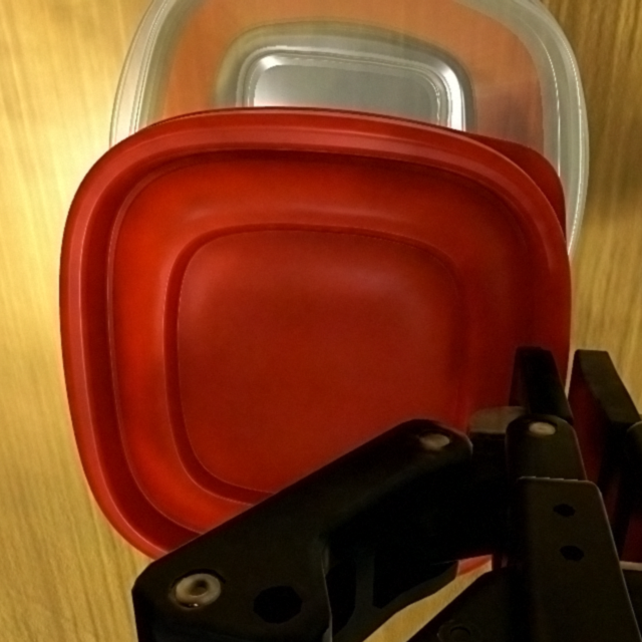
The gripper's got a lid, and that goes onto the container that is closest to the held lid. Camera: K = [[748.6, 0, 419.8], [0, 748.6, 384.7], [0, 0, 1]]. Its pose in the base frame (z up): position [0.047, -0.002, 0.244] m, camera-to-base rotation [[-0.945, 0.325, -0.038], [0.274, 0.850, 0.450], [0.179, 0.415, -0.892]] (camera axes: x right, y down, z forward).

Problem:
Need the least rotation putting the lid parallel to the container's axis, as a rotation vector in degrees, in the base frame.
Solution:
[-6, -8, 0]
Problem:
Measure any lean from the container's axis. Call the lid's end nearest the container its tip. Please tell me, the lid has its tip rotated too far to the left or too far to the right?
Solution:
Too far to the right.
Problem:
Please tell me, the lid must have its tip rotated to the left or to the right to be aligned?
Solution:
To the left.
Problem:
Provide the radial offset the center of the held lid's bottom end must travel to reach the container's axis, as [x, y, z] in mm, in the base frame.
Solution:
[-19.9, -25.6, 0.0]
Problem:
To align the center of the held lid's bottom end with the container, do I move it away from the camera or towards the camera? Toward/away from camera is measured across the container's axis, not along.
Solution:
towards
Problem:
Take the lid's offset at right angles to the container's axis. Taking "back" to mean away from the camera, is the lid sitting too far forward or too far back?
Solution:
too far back
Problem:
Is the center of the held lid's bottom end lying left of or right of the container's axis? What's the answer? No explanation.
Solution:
left
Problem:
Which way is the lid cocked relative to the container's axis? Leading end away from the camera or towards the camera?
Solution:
away
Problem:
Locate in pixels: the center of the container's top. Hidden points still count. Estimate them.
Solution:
(366, 213)
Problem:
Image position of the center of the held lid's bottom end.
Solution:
(329, 359)
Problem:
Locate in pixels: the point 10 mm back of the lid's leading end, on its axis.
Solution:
(325, 374)
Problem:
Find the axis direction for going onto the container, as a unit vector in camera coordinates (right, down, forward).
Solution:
[-0.18, -0.41, 0.89]
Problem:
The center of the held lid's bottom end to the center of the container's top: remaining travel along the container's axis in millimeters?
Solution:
Can't tell exactly from nearly end-on: probably 4 to 24 mm. A side view would help.
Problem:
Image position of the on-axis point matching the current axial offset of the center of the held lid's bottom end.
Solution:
(376, 231)
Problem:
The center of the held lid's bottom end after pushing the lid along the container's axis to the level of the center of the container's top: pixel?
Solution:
(324, 330)
